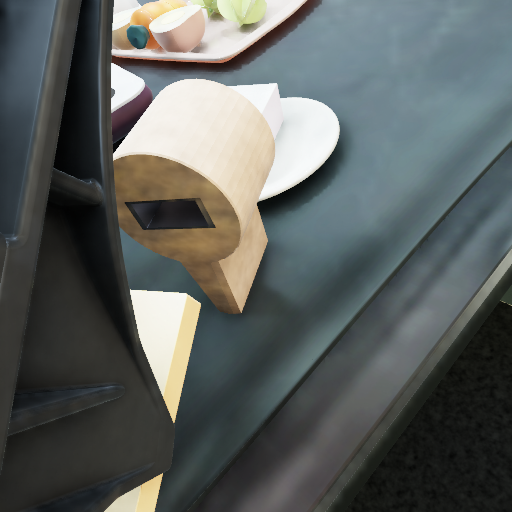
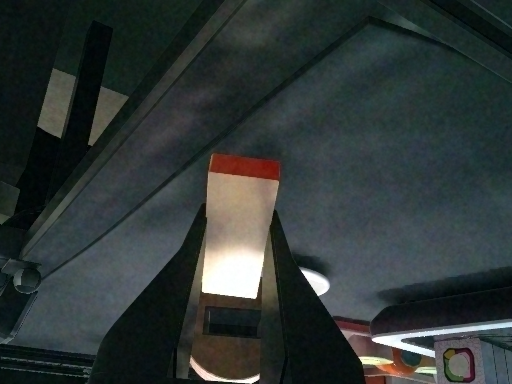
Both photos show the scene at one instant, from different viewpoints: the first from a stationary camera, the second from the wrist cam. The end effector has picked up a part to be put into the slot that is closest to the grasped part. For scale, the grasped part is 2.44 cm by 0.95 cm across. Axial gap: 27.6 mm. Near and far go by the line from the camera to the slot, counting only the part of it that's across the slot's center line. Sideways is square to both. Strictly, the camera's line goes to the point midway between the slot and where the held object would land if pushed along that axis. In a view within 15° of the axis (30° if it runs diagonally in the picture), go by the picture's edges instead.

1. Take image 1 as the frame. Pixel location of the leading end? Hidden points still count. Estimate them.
(162, 295)

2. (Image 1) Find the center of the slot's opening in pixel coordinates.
(169, 214)

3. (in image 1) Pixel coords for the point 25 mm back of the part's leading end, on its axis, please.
(142, 373)

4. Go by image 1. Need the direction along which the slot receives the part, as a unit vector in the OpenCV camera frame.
[0.28, -0.75, 0.60]

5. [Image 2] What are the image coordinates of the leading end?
(230, 286)

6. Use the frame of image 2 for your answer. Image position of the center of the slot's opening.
(236, 322)

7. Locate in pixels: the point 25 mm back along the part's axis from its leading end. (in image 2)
(234, 253)

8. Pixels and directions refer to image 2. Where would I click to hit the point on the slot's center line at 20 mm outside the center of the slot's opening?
(238, 313)

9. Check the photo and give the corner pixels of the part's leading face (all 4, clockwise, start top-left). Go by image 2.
(204, 274), (257, 281), (256, 299), (201, 292)

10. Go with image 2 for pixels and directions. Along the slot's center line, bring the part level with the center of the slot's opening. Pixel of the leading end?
(227, 301)

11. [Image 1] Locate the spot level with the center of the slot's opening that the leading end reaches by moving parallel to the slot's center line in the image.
(193, 234)

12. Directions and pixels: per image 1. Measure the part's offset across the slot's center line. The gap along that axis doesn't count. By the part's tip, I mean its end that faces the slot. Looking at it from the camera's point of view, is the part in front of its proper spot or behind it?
behind

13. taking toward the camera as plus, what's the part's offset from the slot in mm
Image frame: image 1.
-3.9 mm

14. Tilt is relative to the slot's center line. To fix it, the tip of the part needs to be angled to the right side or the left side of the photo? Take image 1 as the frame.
It needs to be angled to the right side.

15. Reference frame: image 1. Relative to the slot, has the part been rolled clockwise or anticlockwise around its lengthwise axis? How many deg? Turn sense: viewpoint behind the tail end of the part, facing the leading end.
2° clockwise

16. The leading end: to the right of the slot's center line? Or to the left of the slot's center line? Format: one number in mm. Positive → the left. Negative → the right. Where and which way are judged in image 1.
-10.6

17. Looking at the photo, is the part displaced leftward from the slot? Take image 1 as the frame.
No

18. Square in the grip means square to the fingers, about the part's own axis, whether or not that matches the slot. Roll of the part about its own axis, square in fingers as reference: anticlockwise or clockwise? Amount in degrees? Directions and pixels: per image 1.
2° clockwise

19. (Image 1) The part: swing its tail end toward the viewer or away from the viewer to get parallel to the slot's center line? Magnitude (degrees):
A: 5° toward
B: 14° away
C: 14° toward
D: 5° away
C

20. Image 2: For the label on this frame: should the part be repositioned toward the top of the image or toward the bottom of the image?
Bottom

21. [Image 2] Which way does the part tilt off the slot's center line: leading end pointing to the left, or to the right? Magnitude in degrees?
1° left
